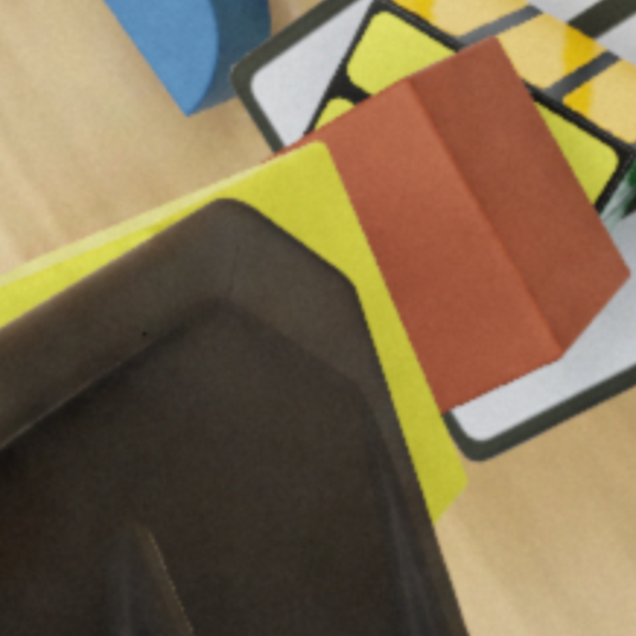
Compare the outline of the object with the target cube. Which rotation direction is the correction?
Counterclockwise
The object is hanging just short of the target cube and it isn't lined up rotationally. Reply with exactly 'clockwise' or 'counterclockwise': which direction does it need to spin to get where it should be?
counterclockwise
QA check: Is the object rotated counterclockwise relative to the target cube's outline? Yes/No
No
